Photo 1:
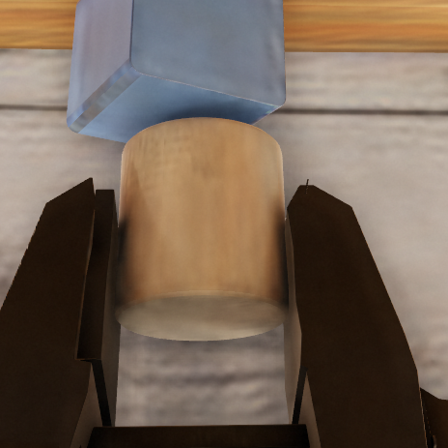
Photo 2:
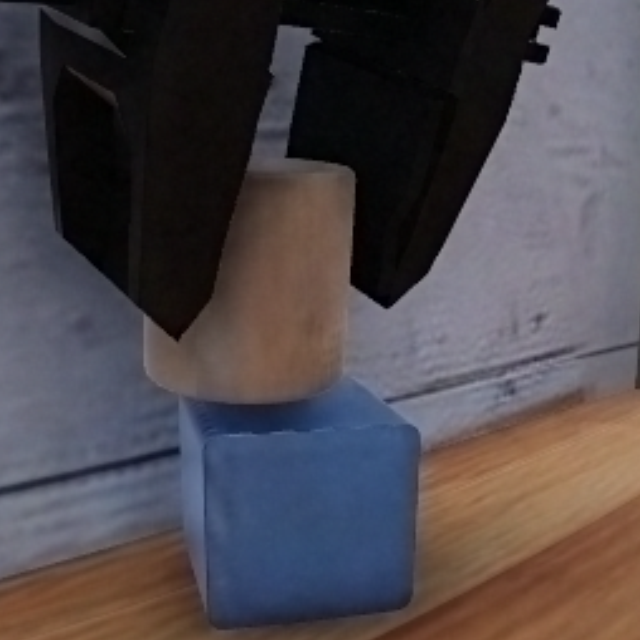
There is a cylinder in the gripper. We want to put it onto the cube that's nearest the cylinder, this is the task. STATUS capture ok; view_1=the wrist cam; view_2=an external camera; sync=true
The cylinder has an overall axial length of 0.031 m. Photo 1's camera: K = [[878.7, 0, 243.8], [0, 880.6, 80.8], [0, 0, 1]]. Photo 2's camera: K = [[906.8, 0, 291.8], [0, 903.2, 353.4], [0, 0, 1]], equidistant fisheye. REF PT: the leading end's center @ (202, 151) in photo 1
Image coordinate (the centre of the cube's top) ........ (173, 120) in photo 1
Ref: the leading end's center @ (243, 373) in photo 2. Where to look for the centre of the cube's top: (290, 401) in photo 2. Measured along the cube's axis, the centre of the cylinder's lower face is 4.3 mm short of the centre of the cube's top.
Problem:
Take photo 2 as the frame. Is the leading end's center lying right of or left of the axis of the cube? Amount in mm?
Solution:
Left, 6.8 mm
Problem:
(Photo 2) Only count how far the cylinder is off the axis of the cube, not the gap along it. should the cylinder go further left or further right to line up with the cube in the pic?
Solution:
further right
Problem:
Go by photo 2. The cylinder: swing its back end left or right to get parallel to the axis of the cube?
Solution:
Left
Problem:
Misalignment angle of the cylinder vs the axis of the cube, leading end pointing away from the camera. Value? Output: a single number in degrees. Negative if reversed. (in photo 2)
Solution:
+4
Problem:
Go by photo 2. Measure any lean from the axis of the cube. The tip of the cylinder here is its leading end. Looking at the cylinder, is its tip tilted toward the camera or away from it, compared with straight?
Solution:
away
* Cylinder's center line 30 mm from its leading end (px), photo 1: (202, 317)
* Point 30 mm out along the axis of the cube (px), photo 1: (167, 289)
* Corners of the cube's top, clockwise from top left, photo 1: (66, 131), (131, 71), (286, 108), (206, 159)
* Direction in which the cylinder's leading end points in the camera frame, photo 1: [-0.02, -0.86, 0.50]
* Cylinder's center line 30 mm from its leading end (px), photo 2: (251, 166)
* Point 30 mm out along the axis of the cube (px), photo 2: (291, 196)
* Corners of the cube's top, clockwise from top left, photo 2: (180, 383), (357, 374), (420, 422), (204, 436)
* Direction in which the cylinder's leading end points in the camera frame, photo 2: [-0.05, 0.96, 0.28]
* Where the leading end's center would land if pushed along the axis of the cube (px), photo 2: (243, 401)
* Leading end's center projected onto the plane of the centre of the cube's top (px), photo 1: (202, 130)
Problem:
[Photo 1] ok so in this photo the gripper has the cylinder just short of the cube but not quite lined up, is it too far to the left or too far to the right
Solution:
too far to the right
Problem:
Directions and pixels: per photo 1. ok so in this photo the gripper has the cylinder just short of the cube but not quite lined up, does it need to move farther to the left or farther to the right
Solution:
farther to the left
